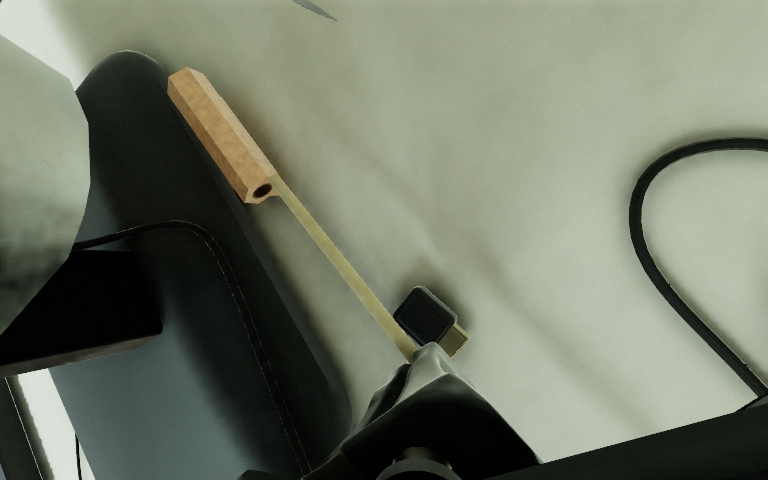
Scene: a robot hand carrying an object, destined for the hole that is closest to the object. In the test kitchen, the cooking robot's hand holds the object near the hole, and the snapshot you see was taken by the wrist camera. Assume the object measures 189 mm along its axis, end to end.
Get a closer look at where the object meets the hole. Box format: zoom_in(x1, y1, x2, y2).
zoom_in(210, 130, 330, 250)
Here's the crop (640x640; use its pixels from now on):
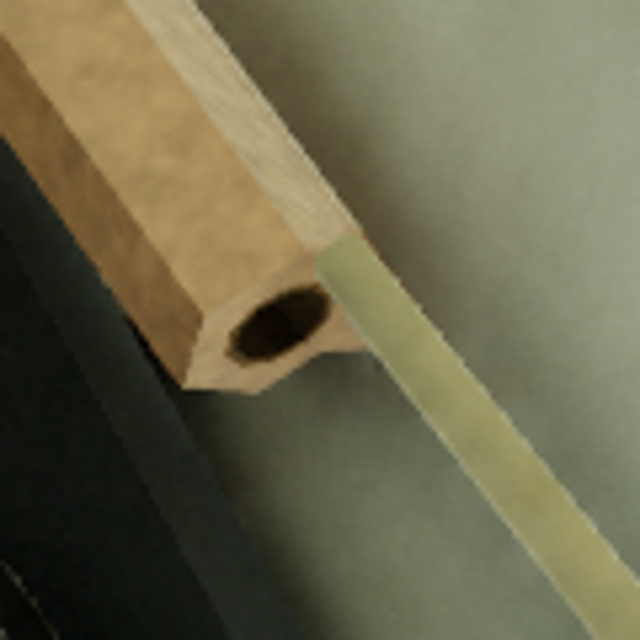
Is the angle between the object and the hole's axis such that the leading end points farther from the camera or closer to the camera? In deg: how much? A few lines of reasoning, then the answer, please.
If it were straight, the object would be seen about 62° from end-on
It's seen about 57° from end-on
Its rear end leans 62 - 57 = 5° closer to the camera, so its leading end points farther from the camera
So: 5° farther
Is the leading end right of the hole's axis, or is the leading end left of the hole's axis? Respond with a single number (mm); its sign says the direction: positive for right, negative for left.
6.2
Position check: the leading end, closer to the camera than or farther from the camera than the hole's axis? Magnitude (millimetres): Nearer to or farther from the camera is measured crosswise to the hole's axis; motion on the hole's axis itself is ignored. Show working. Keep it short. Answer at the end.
Leading end at (339, 257), hole at (281, 324)
Gap along the axis ≈ 0.7 mm
Pushed straight in, it lands at (334, 250)
Its miss has a component of 32.6 px closer to the camera
Scale that way ≈ 6.59 px/mm
Offset = 32.6 / 6.59 = 4.9 mm
So: 4.9 mm closer
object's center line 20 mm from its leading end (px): (494, 455)
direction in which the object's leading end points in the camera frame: [-0.62, -0.73, 0.31]
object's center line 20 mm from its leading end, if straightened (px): (495, 469)
